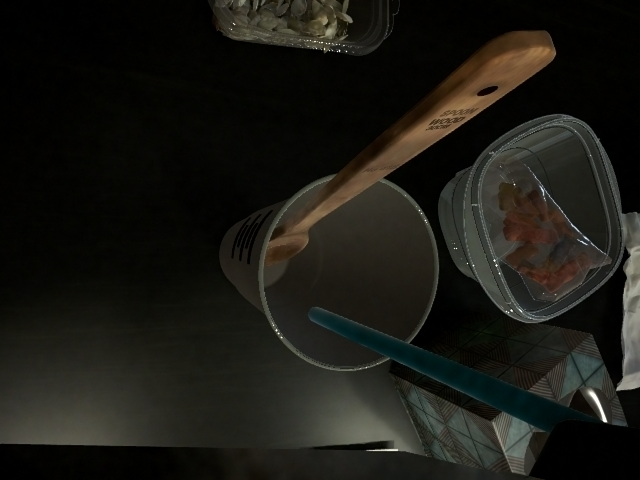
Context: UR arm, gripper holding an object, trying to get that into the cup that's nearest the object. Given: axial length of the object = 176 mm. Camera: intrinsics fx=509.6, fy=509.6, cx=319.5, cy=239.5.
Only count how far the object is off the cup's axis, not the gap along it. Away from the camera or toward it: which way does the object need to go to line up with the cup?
away
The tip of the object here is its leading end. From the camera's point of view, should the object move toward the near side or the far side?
Toward the far side.
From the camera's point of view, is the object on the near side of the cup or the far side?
The near side.
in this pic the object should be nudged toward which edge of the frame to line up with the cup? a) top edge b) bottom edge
a
